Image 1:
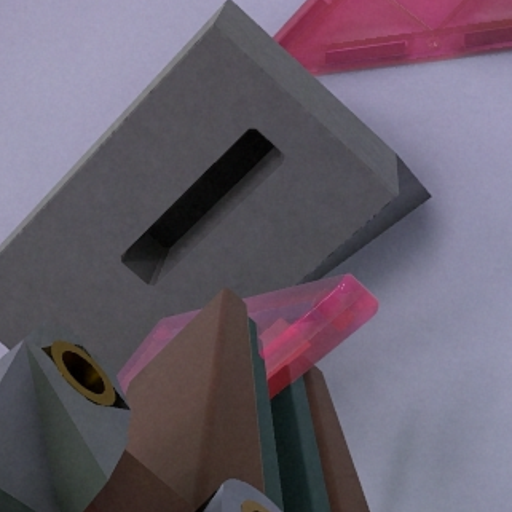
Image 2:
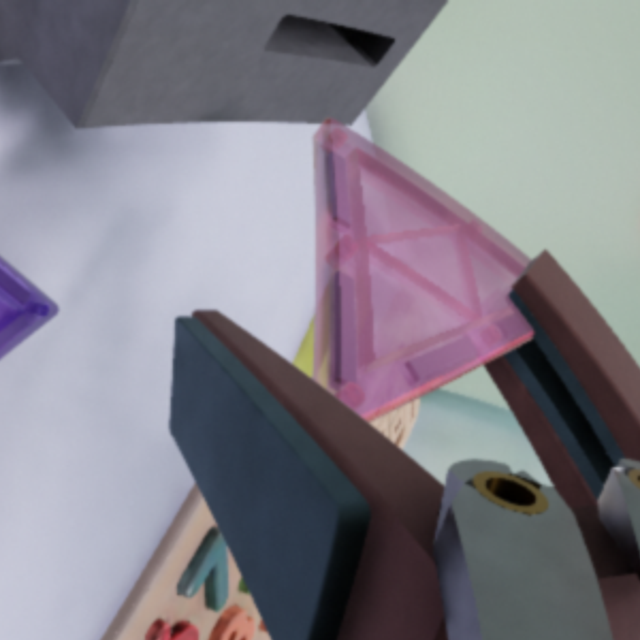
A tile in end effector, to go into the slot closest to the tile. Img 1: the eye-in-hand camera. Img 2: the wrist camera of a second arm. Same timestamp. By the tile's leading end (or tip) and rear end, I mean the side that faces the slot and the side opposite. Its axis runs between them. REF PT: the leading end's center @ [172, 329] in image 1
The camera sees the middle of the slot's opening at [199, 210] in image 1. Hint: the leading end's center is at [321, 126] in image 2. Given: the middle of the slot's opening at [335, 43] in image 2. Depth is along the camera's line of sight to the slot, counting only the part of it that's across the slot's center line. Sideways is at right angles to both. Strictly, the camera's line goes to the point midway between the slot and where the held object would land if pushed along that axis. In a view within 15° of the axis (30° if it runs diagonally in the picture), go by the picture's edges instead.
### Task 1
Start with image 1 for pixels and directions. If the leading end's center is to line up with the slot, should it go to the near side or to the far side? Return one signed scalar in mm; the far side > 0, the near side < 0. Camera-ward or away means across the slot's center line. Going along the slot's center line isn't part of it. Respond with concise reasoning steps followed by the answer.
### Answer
Image 1: leading end at [172, 329], slot at [199, 210]
Image 2: leading end at [321, 126], slot at [335, 43]
Let g be the gap along the axis, d the offset away from image 1's camera, and s the offset to the right in image 1
s ≈ 2.8 mm
In image 1 it looks 22.8 mm out along the axis: 0.42 g + 0.91 d - 0.02 s = 22.8
In image 2 it looks 9.4 mm out along the axis: 0.87 g - 0.36 d + 0.35 s = 9.4
Solving: g = 16.9 mm, d = 17.3 mm
Answer: -17.3
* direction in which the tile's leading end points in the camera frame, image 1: [0.17, -0.35, 0.92]
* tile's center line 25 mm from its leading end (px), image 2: [404, 225]
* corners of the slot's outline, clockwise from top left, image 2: [284, 13], [396, 39], [375, 67], [261, 50]
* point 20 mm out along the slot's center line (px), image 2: [399, 108]
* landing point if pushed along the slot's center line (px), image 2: [268, 70]
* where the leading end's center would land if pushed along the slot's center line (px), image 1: [186, 287]
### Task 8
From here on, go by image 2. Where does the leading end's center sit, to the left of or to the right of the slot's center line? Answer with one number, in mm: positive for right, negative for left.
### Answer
-14.6
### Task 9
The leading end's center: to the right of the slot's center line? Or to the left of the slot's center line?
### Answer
left
